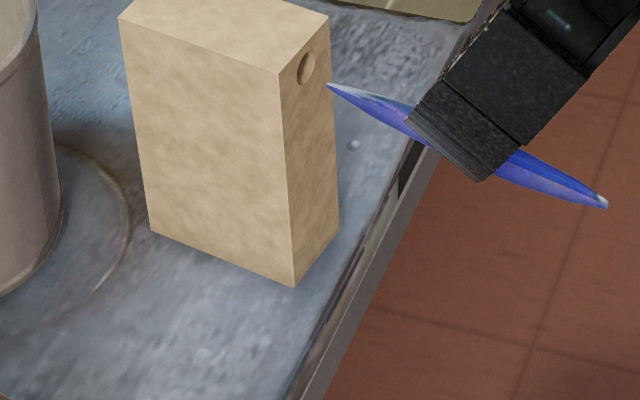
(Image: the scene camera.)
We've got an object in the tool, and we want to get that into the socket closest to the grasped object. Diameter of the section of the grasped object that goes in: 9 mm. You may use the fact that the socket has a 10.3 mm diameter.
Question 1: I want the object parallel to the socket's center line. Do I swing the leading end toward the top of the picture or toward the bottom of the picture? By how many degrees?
down, 3.7°
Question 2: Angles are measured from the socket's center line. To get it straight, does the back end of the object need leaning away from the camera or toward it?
Toward the camera
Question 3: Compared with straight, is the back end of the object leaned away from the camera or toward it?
Away from the camera
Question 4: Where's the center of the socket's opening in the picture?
(306, 67)
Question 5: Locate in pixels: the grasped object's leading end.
(326, 84)
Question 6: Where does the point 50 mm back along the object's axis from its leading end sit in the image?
(487, 153)
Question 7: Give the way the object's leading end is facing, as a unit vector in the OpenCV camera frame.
[-0.88, -0.40, 0.27]
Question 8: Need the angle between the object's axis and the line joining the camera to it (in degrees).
72.9°
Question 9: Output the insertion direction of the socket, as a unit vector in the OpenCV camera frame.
[-0.86, -0.33, 0.38]
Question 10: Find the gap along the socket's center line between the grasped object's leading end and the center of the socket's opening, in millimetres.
6.9 mm
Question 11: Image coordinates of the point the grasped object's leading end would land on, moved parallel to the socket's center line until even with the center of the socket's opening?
(305, 77)
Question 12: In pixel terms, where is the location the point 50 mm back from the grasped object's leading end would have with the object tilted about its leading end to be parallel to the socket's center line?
(486, 140)
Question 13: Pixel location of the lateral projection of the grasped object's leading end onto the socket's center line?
(327, 75)
